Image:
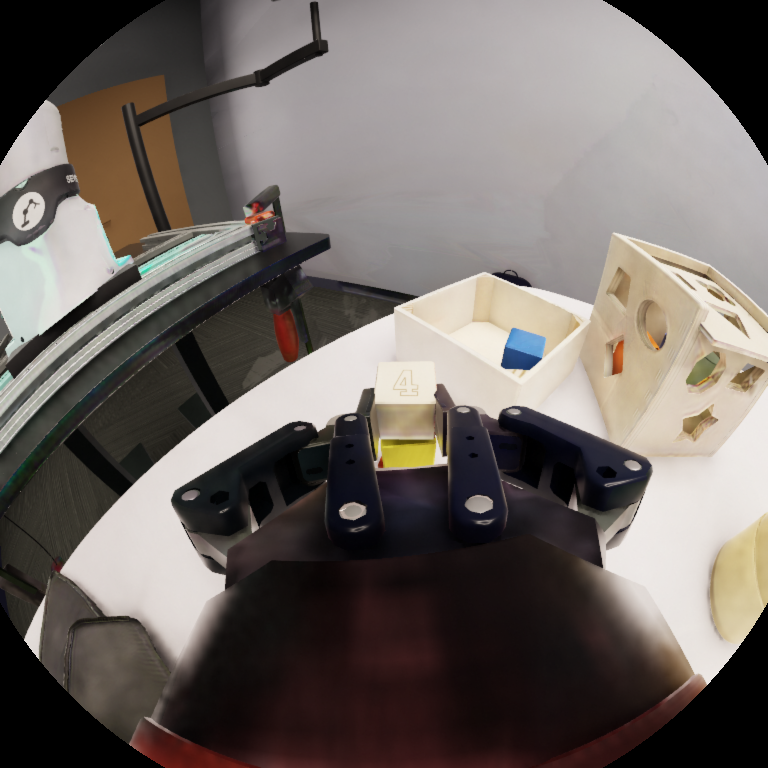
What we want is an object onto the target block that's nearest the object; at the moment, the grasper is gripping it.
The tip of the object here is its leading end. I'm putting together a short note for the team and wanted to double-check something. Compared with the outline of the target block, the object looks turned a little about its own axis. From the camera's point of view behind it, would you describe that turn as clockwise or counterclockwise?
Clockwise
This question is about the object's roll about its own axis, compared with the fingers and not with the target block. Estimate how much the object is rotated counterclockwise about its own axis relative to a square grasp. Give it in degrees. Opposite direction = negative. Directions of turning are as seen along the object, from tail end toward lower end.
-5
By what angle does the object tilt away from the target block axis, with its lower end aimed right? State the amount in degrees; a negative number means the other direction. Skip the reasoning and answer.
1
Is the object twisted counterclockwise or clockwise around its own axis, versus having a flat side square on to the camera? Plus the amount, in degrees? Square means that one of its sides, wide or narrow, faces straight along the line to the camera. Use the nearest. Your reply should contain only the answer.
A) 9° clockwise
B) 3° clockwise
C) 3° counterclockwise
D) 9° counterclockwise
B
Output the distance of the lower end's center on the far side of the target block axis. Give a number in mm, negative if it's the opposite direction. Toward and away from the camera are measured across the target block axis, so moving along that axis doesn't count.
-0.2
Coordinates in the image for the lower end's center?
(407, 418)
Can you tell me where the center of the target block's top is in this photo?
(406, 423)
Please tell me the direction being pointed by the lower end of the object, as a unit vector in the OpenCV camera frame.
[0.09, 0.72, 0.69]
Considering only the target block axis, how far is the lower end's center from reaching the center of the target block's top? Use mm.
4.7 mm
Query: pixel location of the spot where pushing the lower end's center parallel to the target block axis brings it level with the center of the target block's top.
(407, 423)
